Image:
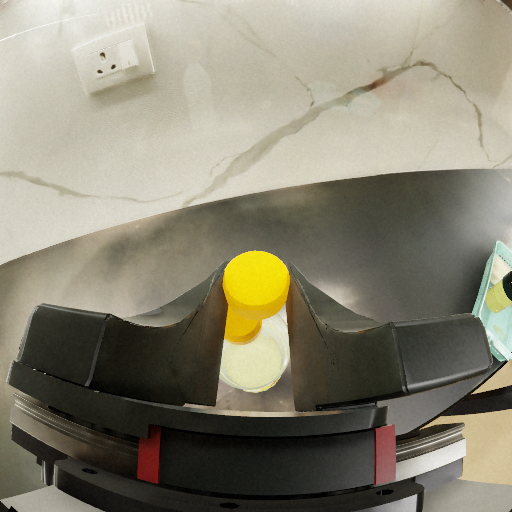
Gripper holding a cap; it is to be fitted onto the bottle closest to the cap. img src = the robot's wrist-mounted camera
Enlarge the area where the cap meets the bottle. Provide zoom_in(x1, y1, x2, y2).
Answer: zoom_in(210, 220, 340, 350)
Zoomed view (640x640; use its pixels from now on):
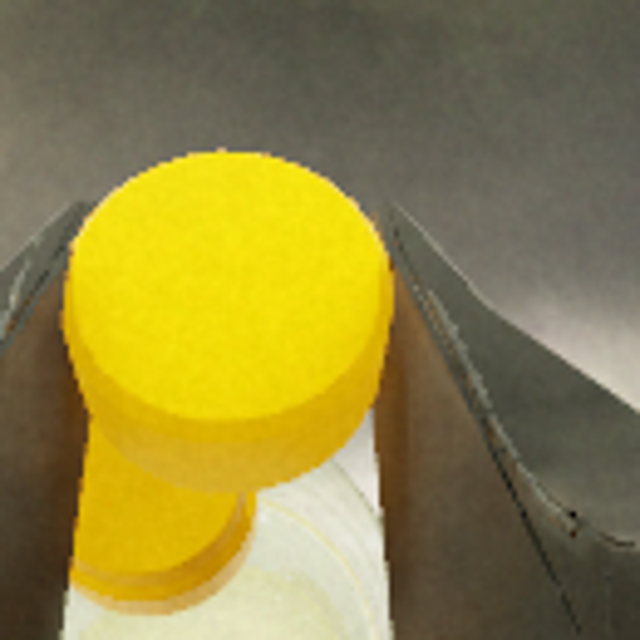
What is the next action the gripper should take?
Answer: Move the cap 13.3 mm left. Then push it straight on.
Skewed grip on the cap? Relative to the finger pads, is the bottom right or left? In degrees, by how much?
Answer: 0°
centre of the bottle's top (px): (137, 474)
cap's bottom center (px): (229, 352)
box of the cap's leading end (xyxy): [77, 223, 380, 495]
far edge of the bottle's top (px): (121, 379)
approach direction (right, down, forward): [0.03, 0.54, 0.84]
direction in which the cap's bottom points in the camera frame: [0.02, 0.57, 0.82]
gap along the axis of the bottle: 31.2 mm
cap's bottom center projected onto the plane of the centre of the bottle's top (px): (237, 451)
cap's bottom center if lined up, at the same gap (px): (108, 379)
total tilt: 2°
